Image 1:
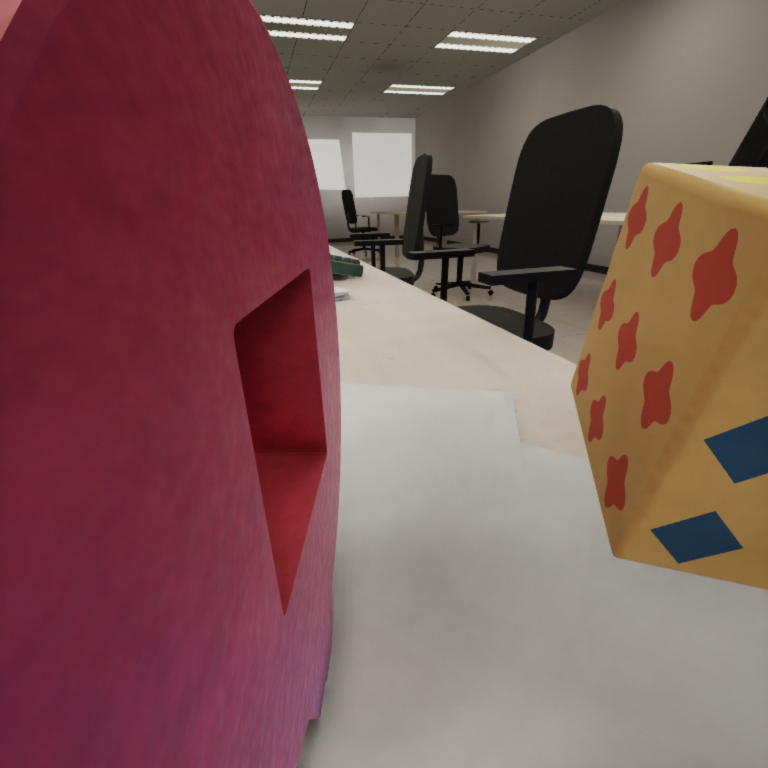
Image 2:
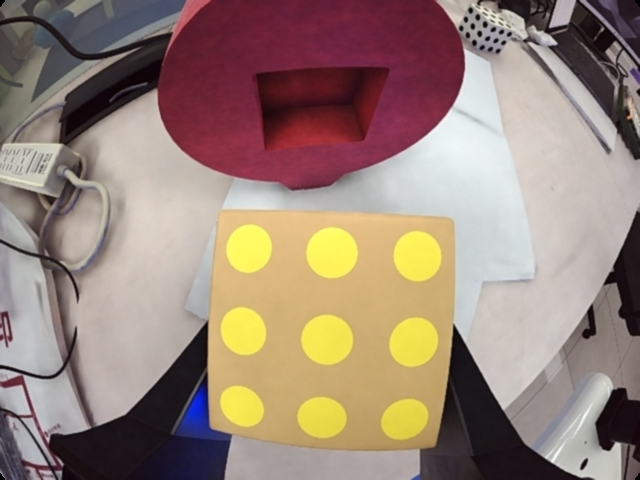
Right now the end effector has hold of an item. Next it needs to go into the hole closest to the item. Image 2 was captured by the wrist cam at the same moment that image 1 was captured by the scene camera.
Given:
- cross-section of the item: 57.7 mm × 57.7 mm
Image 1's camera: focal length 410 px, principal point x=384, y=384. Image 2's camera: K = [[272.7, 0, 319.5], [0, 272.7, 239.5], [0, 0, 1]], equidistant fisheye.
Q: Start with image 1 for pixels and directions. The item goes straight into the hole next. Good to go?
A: Not yet. Swing the item's tail end 10 deg toward the top of the picture and 10 deg to the far side, pivoting on its leading end. Turn it 9 deg clockwise, as seen from its tail end. Shift the item 14 mm toward the bottom of the picture and 13 mm to the far side. Then guide it straight in.
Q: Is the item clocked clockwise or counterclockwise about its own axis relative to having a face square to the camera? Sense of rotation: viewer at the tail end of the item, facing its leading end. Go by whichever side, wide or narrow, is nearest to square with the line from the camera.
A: counterclockwise
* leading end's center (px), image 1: x=626, y=342
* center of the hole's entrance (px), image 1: x=298, y=415
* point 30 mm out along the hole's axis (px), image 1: x=428, y=413
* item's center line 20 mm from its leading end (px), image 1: x=743, y=356
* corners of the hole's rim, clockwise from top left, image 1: x=231, y=326, x=309, y=266, x=327, y=452, x=284, y=620
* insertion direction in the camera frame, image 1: [-1.00, 0.02, 0.02]
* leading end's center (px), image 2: x=337, y=234
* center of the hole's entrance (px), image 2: x=319, y=112
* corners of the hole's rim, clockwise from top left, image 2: x=251, y=74, x=390, y=67, x=363, y=141, x=265, y=151
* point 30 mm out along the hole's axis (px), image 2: x=330, y=162
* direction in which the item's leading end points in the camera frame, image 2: [0.06, -0.98, 0.17]
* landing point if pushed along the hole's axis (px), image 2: x=307, y=86
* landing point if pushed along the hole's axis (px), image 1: x=282, y=348
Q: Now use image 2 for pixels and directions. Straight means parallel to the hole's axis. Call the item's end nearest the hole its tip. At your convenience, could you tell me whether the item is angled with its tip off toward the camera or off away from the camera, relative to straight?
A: Toward
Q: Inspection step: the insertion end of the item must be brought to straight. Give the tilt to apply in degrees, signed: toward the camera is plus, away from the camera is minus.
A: -2°
